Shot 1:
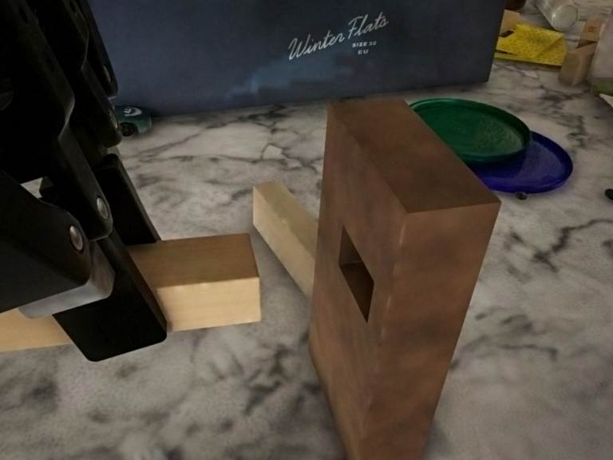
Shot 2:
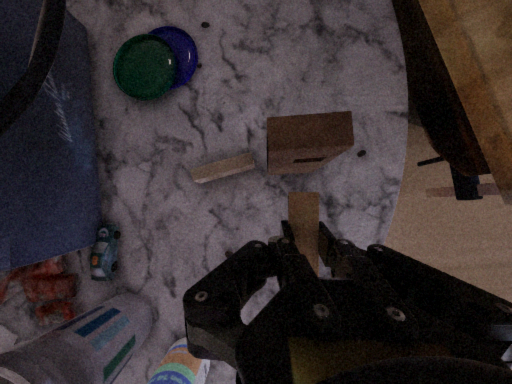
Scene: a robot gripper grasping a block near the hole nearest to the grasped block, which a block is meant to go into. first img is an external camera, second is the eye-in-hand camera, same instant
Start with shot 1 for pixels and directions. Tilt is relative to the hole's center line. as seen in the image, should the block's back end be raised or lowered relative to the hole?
it should be lowered.
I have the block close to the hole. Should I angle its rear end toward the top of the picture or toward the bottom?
Bottom
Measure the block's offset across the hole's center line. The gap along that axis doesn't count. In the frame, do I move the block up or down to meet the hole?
down
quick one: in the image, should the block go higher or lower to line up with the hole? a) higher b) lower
b
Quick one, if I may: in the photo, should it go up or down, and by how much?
Down, 3 mm
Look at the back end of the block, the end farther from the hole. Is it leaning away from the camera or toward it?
Away
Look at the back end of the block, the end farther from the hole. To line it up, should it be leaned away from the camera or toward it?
Toward it
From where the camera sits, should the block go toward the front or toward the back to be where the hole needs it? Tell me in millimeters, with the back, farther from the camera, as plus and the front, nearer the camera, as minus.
-6 mm
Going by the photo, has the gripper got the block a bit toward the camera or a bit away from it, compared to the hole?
A bit away from the camera, 6 mm.
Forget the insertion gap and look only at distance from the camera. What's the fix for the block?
Move it toward the camera.
